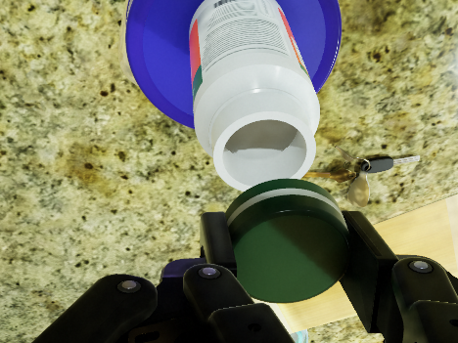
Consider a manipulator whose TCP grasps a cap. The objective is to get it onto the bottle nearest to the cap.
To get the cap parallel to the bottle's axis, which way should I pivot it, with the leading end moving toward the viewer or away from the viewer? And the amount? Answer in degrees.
5.9 deg toward
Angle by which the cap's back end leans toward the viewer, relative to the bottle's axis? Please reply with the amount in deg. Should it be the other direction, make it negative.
5.9
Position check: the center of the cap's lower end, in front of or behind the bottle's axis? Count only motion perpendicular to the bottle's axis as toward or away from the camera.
Behind
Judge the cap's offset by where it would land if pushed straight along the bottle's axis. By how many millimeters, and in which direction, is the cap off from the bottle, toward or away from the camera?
1.7 mm away from the camera
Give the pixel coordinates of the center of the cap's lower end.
[281, 228]
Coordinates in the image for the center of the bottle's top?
[264, 154]
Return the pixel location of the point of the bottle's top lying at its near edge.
[255, 112]
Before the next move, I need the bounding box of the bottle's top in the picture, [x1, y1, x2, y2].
[213, 111, 316, 193]
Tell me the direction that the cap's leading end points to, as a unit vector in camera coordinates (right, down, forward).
[-0.04, -0.56, 0.83]
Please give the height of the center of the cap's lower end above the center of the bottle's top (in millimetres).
36.1
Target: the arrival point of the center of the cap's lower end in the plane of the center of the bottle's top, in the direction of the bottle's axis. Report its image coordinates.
[265, 158]
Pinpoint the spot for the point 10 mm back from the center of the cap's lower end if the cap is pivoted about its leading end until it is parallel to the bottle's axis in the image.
[286, 251]
